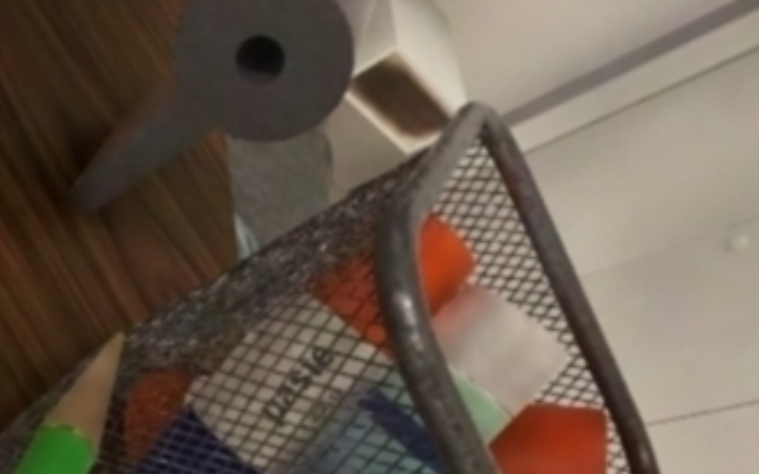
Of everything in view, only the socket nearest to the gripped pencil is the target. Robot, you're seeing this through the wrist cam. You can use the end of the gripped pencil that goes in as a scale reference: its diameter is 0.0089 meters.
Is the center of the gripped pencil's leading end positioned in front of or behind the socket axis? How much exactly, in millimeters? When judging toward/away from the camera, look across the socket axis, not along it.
Behind, 4.8 mm
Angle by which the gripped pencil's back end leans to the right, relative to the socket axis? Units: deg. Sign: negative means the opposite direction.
+1
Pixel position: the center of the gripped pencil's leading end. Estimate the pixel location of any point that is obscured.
(120, 335)
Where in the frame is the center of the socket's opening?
(259, 60)
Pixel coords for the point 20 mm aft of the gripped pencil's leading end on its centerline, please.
(77, 422)
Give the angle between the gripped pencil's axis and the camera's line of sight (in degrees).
42°
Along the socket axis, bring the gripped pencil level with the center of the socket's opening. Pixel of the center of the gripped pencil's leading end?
(252, 79)
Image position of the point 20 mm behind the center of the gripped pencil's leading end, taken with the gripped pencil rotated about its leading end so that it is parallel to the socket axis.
(73, 427)
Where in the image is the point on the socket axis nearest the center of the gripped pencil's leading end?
(128, 313)
